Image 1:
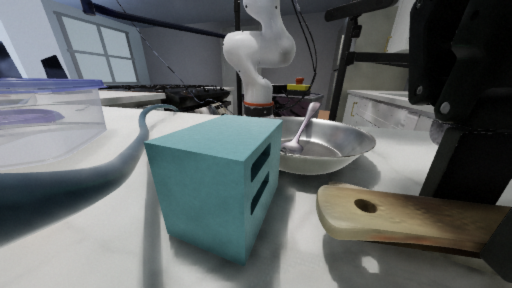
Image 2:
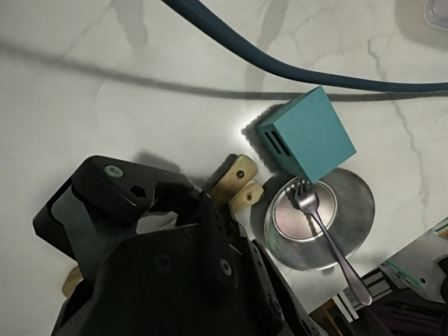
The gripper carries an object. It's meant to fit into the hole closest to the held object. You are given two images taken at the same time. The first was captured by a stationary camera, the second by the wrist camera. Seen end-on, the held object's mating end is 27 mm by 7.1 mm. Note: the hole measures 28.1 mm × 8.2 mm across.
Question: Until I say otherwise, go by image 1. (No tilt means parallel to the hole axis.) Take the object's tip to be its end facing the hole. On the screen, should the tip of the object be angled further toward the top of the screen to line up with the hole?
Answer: Yes

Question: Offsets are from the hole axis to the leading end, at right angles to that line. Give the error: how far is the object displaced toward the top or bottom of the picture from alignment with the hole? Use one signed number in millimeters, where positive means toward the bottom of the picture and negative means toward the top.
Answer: +1.1 mm

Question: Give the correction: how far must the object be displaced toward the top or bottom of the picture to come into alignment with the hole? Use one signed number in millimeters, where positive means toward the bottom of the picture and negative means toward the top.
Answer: -1.1 mm

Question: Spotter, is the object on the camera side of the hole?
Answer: No

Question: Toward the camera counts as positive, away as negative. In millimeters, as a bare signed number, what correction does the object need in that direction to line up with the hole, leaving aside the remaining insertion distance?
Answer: 2.5

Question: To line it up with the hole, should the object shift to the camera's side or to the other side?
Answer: the camera's side

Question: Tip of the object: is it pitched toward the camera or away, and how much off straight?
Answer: Toward, 5°
